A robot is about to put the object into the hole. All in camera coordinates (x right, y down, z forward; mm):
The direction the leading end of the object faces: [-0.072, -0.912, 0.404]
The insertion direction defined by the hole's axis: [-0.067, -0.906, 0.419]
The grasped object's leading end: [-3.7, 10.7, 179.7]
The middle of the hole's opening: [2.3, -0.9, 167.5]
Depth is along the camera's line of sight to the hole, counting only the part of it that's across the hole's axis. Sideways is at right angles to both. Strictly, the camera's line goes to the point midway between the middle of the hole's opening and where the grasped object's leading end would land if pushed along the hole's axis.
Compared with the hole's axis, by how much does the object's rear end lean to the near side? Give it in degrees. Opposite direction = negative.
-1
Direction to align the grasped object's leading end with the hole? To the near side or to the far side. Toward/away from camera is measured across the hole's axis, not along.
near side
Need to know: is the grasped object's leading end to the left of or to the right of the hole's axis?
left
